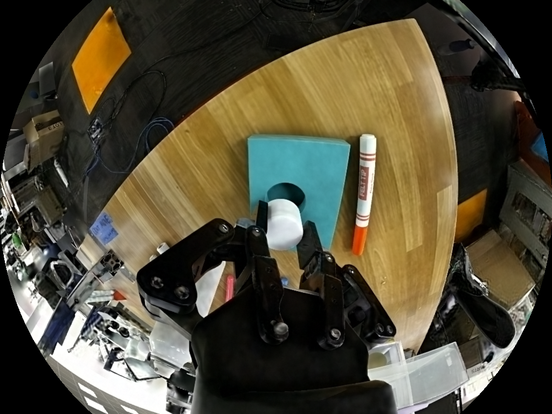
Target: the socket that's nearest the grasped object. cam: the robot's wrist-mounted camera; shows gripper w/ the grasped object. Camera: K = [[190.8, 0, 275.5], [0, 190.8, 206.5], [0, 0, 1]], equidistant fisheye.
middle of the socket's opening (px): (285, 201)
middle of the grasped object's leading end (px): (280, 216)
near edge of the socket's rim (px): (287, 182)
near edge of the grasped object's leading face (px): (281, 198)
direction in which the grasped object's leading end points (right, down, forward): [-0.01, -0.51, 0.86]
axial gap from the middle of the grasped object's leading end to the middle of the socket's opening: 10.6 mm
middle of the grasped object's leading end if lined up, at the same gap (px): (284, 207)
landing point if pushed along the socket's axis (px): (280, 210)

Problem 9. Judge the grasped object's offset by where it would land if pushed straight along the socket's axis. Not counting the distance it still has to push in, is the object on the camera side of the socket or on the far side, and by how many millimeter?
On the far side, 9.0 mm.
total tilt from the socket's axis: 6°
